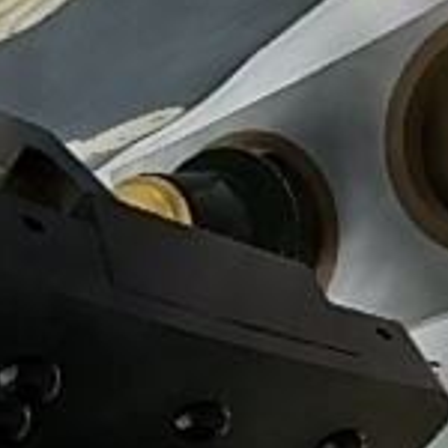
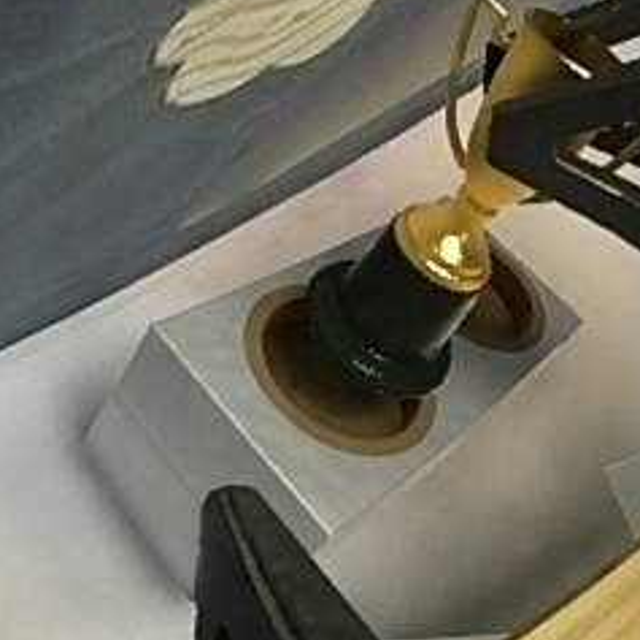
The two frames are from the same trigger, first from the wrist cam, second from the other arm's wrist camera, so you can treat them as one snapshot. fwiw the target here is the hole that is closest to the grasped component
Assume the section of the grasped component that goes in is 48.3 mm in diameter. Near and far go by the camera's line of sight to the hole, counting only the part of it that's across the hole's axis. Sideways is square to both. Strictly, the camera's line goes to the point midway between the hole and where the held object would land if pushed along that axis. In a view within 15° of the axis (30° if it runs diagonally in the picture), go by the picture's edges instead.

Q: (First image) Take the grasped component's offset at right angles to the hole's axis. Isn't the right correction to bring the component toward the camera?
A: No

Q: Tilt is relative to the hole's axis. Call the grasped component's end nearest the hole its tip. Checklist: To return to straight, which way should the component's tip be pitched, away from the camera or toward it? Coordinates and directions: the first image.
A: The tip should be pitched 2° toward the camera.
